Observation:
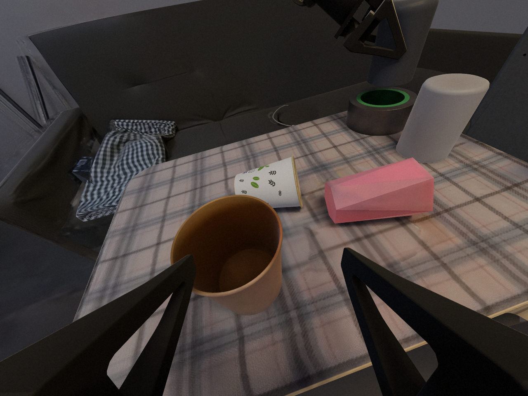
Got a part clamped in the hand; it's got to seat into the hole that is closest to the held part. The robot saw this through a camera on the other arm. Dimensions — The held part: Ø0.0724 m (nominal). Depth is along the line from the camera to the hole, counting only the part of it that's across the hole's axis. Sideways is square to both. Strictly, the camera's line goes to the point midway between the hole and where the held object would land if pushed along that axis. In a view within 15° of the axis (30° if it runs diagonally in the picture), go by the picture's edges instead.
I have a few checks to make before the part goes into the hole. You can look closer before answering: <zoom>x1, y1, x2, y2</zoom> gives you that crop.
<zoom>300, 0, 480, 180</zoom>
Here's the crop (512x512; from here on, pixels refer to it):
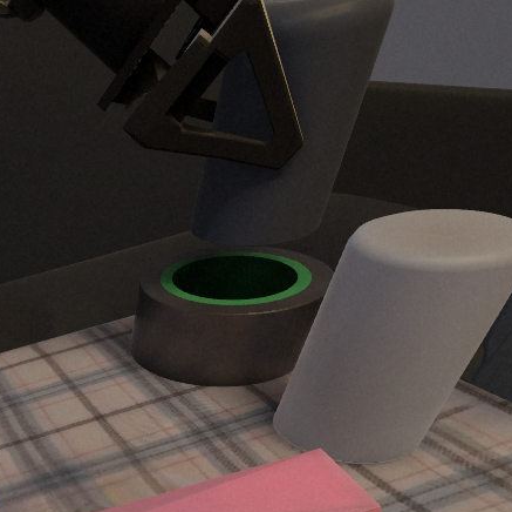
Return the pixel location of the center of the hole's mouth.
(232, 276)
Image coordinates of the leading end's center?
(252, 224)
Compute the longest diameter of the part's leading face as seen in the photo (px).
130
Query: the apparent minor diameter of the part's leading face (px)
41
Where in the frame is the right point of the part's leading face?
(320, 223)
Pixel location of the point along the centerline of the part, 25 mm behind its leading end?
(265, 178)
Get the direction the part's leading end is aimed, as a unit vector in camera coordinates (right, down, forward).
[0.16, 0.67, 0.73]
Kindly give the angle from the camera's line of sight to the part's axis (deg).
72
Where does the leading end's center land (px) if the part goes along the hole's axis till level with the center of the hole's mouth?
(238, 275)
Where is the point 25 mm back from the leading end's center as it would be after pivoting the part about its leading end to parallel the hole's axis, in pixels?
(265, 178)
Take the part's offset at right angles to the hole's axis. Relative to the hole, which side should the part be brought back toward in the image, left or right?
Left
